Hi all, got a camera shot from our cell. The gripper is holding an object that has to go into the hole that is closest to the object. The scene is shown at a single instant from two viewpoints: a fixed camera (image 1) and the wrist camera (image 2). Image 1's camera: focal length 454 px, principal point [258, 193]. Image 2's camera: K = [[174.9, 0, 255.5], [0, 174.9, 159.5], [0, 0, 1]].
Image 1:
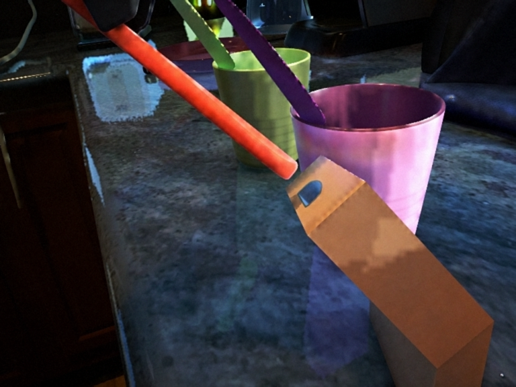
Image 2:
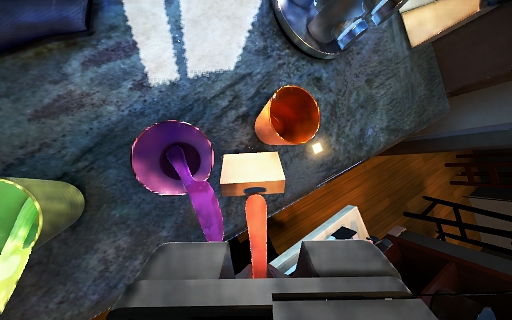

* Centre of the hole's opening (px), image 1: [310, 191]
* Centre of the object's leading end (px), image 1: [293, 172]
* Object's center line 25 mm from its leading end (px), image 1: [236, 127]
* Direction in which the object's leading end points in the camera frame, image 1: [0.78, 0.61, 0.12]
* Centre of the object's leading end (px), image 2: [255, 195]
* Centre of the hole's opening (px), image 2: [254, 189]
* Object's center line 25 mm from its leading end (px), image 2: [257, 216]
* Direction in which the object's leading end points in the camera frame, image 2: [-0.06, -0.69, 0.72]
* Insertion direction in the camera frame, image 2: [-0.06, -0.59, 0.80]
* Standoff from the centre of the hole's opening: 9.0 mm
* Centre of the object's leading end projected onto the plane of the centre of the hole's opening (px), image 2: [255, 189]
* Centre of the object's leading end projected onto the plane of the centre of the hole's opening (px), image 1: [311, 191]

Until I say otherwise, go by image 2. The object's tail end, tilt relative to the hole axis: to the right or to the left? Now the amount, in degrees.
0°
